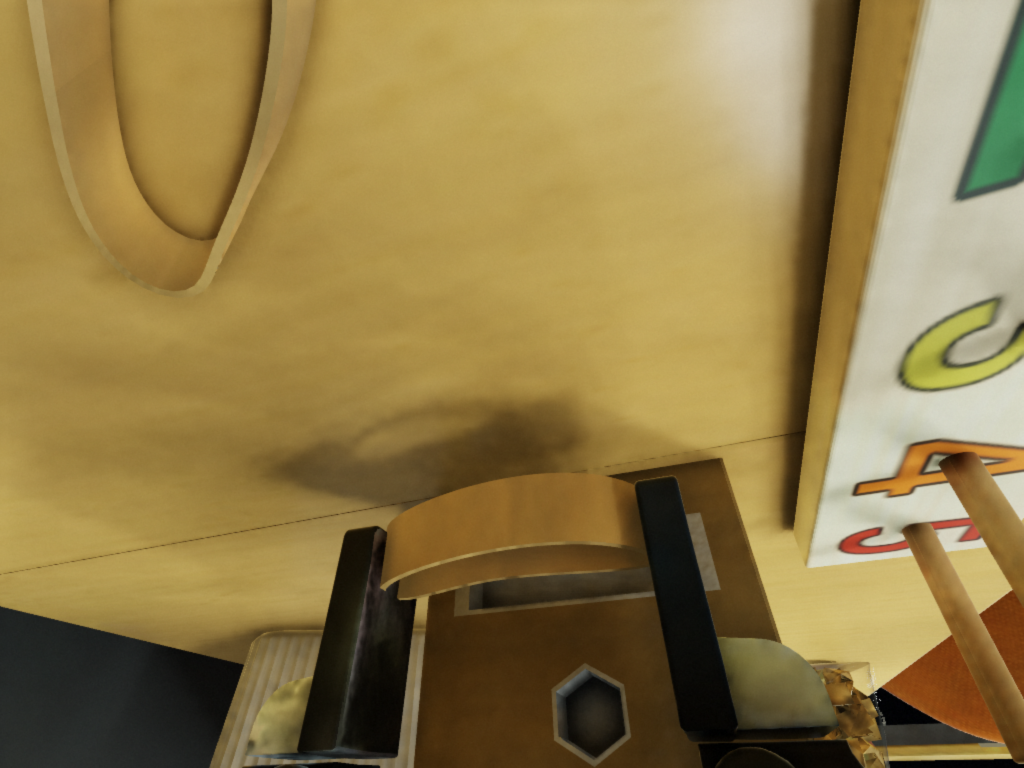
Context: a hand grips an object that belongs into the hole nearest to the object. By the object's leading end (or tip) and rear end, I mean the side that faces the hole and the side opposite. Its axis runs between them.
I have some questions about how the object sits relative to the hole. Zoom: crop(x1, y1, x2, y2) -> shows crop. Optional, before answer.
crop(250, 208, 810, 768)
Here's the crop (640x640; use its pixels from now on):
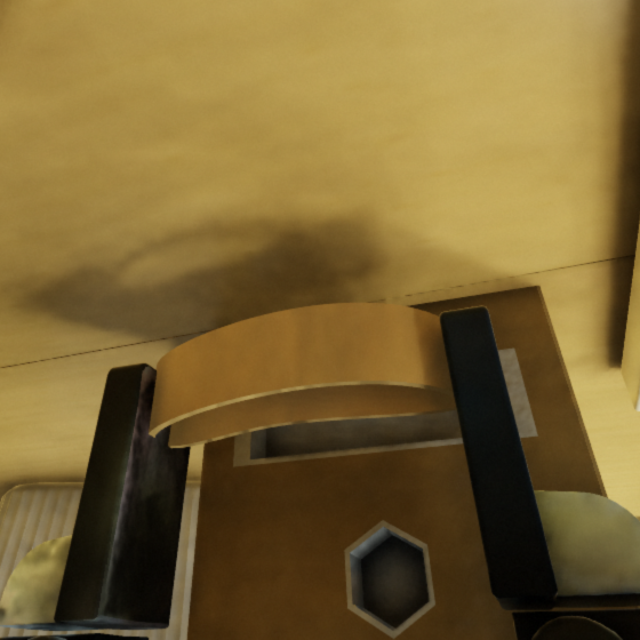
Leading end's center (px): (306, 394)
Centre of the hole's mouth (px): (372, 408)
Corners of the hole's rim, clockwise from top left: (252, 387), (496, 355), (515, 432), (250, 459)
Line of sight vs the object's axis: 26°
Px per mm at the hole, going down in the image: 4.4
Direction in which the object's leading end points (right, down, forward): [0.30, 0.60, 0.74]
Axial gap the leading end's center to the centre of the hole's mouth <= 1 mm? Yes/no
No
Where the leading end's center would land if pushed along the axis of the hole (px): (349, 446)
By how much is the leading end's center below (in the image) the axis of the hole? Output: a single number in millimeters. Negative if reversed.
7.9
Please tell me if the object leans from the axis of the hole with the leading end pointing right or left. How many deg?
0°
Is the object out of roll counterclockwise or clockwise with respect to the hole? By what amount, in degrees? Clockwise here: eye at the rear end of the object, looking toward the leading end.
Counterclockwise, 1°
